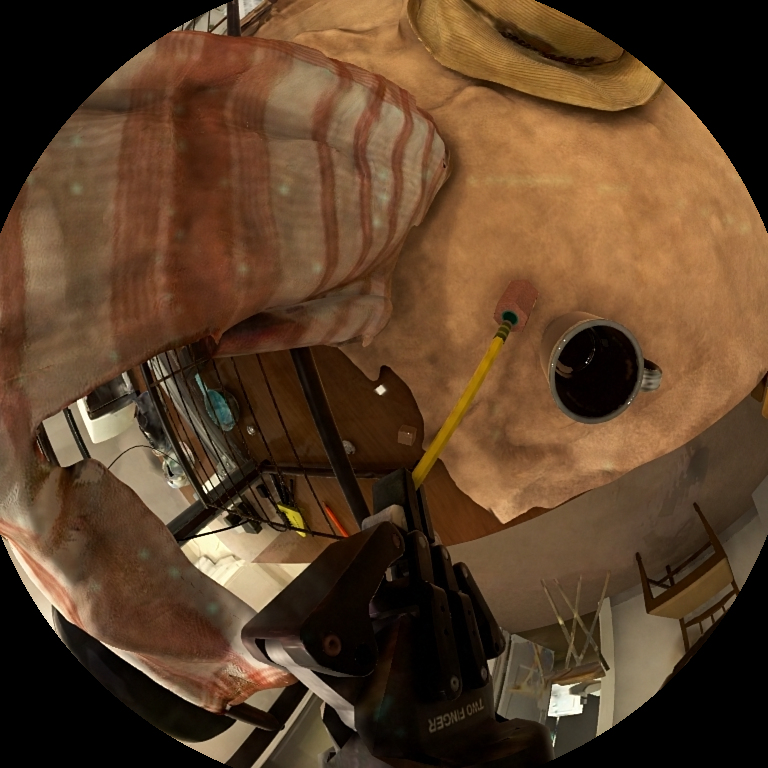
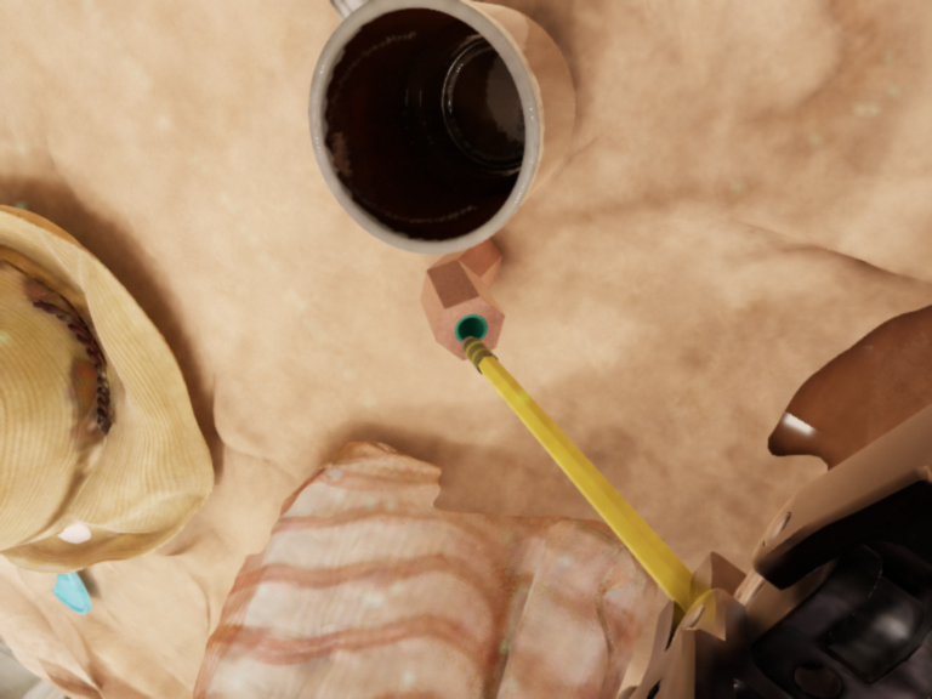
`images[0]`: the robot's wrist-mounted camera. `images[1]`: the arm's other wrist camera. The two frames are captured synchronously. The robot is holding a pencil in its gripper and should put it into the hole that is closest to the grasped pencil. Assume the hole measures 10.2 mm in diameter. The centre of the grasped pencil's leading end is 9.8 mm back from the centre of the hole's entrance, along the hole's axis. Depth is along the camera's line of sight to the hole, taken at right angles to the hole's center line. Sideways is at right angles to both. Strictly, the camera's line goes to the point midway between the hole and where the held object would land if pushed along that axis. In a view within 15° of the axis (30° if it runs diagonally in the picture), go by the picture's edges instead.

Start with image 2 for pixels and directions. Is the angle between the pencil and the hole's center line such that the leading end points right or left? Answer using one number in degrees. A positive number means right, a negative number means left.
-8.1
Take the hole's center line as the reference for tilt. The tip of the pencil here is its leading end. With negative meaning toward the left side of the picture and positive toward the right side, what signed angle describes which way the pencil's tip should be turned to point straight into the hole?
+8.1°
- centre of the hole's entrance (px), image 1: [509, 318]
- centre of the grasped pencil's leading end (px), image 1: [508, 322]
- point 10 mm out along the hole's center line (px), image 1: [505, 325]
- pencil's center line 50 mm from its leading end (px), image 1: [478, 378]
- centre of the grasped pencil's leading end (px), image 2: [468, 342]
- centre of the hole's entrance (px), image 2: [471, 329]
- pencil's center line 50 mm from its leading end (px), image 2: [530, 413]
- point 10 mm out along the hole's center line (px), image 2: [477, 342]
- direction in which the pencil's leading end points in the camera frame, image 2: [-0.36, -0.43, 0.83]
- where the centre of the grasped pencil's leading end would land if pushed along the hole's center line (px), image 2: [462, 330]
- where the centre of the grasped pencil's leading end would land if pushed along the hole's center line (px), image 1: [512, 315]
